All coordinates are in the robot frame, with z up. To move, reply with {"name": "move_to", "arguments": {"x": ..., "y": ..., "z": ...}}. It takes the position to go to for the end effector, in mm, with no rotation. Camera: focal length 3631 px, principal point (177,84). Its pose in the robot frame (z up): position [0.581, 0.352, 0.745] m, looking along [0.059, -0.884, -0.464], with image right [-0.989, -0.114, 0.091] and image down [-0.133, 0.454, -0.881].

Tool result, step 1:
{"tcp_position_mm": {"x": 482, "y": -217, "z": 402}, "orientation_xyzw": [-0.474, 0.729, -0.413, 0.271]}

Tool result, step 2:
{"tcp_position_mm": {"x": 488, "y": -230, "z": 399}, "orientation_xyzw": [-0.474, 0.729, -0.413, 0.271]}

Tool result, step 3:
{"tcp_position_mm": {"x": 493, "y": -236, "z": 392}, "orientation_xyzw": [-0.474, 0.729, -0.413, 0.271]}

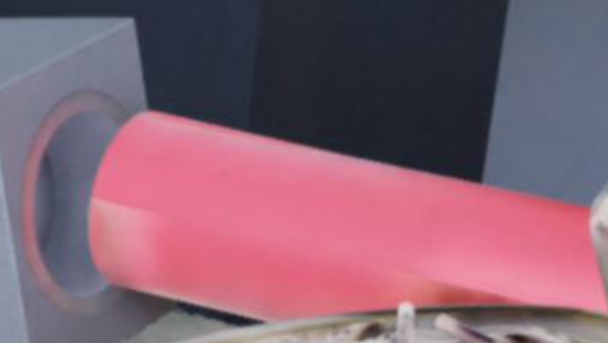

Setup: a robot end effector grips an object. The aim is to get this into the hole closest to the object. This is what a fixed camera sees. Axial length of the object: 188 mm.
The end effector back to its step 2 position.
{"name": "move_to", "arguments": {"x": 488, "y": -230, "z": 399}}

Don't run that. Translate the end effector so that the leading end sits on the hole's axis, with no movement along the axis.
{"name": "move_to", "arguments": {"x": 494, "y": -233, "z": 392}}
